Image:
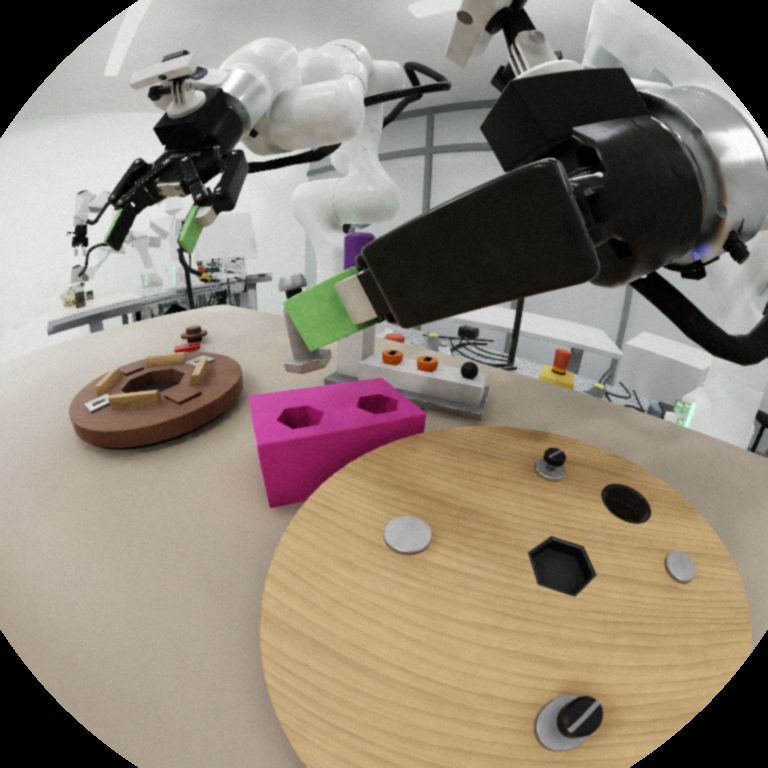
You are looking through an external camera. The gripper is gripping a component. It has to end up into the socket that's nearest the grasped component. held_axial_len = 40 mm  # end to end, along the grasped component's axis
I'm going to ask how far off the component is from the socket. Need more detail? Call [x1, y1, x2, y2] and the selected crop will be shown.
[160, 210, 420, 470]
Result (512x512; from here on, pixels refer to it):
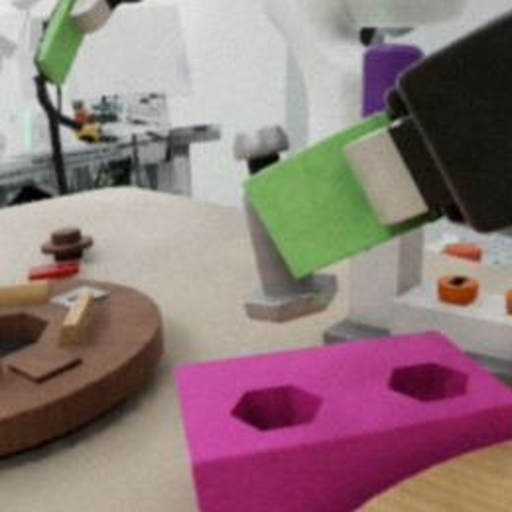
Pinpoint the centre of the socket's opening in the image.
(277, 406)
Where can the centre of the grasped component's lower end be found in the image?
(294, 307)
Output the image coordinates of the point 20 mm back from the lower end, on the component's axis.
(275, 220)
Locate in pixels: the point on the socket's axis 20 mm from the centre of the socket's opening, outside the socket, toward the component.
(272, 326)
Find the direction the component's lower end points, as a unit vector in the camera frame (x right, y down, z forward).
[0.14, 0.91, 0.39]
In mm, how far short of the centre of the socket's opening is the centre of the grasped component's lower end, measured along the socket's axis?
23.4 mm
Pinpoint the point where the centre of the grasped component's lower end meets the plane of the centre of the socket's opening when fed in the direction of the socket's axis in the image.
(298, 400)
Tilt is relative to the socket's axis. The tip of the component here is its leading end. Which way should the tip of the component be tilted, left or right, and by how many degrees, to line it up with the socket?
Left, 11 degrees
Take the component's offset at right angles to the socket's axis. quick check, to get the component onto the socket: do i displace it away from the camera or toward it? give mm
toward the camera, 2.5 mm
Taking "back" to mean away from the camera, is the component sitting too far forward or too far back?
too far back
